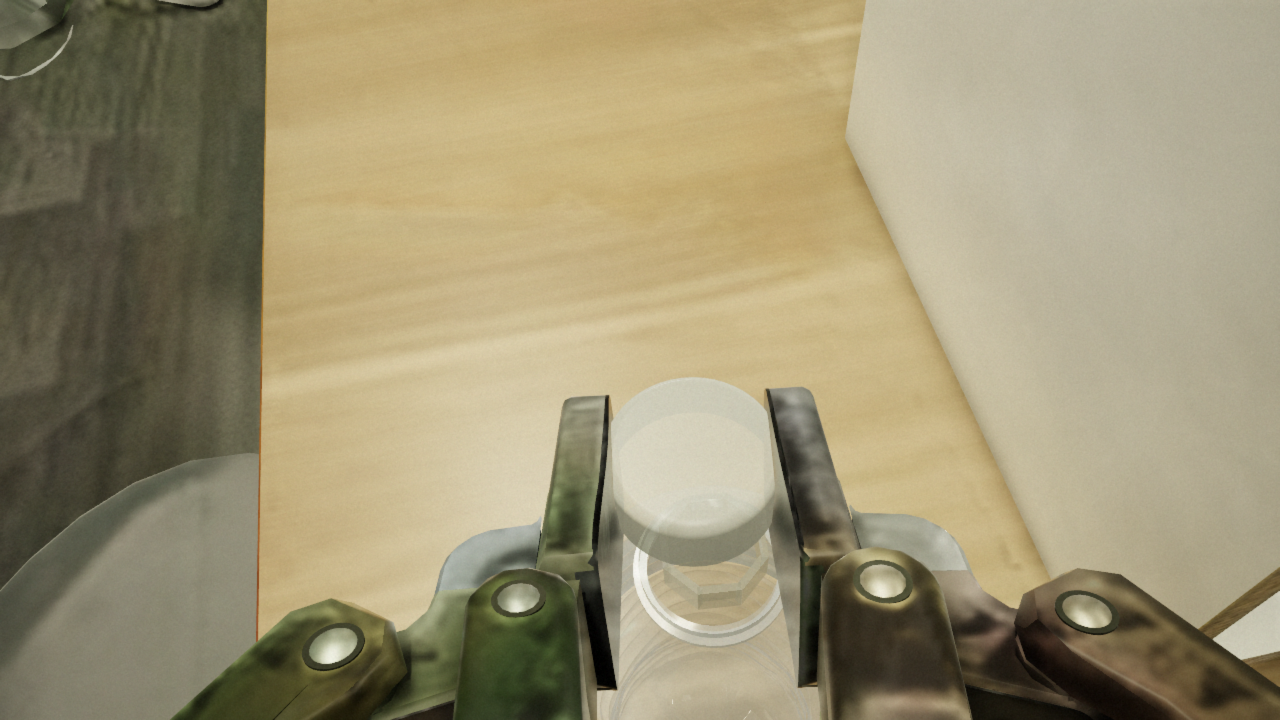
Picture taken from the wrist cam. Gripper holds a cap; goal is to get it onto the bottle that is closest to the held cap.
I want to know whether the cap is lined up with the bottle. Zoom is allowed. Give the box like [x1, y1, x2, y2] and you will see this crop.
[490, 280, 890, 680]
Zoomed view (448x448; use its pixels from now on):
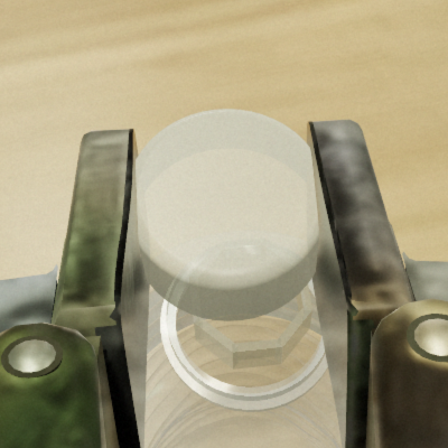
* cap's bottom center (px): [228, 230]
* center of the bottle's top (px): [249, 293]
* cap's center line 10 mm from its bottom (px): [226, 193]
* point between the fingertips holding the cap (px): [224, 179]
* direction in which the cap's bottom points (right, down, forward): [0.07, 0.56, 0.82]
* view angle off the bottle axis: 23°
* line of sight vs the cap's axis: 27°
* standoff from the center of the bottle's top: 32.6 mm
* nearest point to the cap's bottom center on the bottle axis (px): [250, 196]
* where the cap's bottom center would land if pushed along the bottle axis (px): [231, 322]

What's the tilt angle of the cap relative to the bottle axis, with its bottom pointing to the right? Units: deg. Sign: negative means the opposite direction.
+1

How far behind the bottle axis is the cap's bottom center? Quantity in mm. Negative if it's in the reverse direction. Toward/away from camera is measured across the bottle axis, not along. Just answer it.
-5.0

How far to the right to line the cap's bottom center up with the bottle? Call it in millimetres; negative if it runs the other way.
+3.0
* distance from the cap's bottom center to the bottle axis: 5.8 mm
